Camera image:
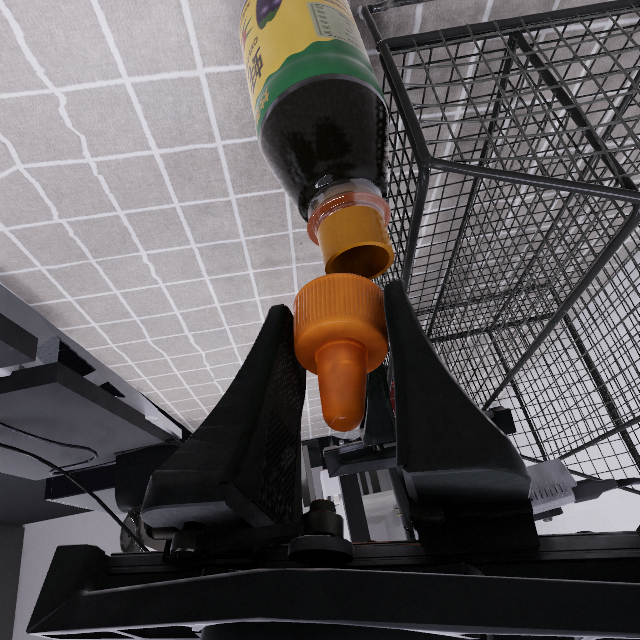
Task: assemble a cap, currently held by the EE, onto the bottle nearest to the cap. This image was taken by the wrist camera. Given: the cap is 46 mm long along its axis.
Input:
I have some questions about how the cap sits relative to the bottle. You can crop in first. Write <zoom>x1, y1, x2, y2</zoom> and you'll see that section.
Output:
<zoom>150, 180, 440, 470</zoom>
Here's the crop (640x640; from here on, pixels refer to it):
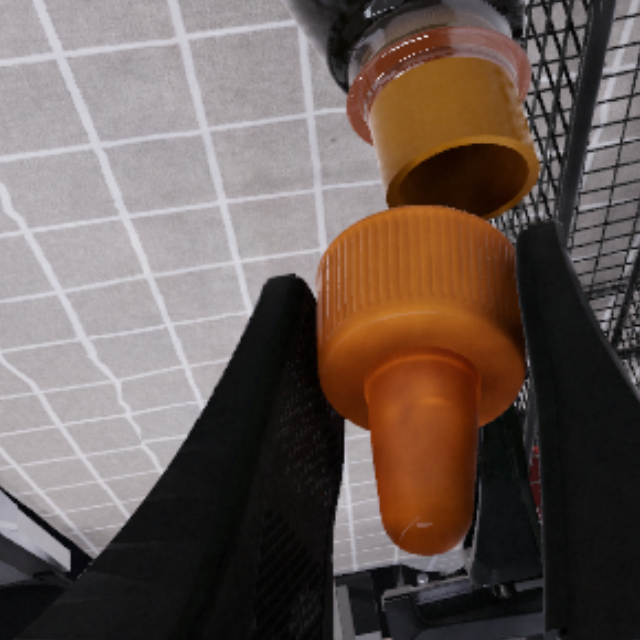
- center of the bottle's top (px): (463, 185)
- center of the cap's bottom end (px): (419, 281)
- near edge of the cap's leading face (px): (401, 204)
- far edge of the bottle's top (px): (471, 226)
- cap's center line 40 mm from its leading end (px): (428, 503)
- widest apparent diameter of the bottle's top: 158 px
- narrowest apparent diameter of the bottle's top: 87 px
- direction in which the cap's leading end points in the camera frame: [0.00, -0.73, 0.69]
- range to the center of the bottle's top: 16.4 cm
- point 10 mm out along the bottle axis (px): (477, 237)
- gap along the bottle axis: 15 mm
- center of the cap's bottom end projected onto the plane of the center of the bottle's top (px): (401, 203)
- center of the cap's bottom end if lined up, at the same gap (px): (484, 262)
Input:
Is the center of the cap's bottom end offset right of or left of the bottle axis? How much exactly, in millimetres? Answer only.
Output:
left, 10 mm
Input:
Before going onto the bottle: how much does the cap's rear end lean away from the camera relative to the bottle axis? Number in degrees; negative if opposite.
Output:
-16.9
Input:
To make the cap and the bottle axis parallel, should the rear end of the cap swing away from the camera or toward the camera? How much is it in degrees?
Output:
away, 16.9 deg
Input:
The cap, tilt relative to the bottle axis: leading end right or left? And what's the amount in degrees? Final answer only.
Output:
right, 7.0 deg
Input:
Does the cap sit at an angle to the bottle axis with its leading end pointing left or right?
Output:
right
